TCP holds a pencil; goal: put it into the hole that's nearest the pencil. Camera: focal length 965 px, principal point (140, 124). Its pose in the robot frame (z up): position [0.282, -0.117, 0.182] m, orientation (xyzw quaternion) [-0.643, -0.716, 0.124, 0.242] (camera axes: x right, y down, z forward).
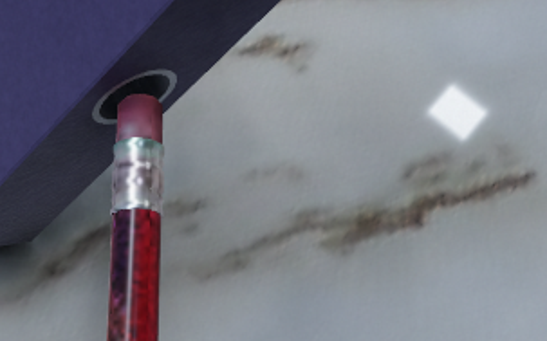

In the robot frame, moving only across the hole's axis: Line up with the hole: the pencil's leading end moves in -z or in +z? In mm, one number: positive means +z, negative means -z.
-2

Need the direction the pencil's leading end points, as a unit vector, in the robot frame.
[-0.99, -0.04, 0.09]

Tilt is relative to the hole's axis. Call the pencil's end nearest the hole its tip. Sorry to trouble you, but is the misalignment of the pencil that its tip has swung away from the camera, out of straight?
Yes

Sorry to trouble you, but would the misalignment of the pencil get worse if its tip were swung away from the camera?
Yes

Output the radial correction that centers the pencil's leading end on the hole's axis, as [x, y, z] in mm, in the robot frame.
[-0.2, 0.3, -2.1]

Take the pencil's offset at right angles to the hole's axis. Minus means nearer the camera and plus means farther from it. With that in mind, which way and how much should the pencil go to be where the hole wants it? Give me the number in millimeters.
+2 mm

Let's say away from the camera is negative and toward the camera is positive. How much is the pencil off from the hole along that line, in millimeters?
+2 mm

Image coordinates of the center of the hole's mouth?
(134, 97)

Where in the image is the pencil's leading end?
(140, 101)

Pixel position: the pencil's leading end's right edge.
(162, 100)

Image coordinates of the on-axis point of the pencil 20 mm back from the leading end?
(136, 220)

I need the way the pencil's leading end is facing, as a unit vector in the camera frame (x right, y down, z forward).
[0.03, -0.91, 0.42]

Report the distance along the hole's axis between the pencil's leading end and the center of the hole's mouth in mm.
2 mm

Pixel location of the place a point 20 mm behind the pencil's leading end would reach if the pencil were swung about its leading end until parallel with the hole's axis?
(196, 208)

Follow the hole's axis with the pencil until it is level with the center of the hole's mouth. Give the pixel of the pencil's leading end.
(135, 91)

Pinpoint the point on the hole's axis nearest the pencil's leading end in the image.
(140, 107)

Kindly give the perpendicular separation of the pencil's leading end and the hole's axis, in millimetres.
2
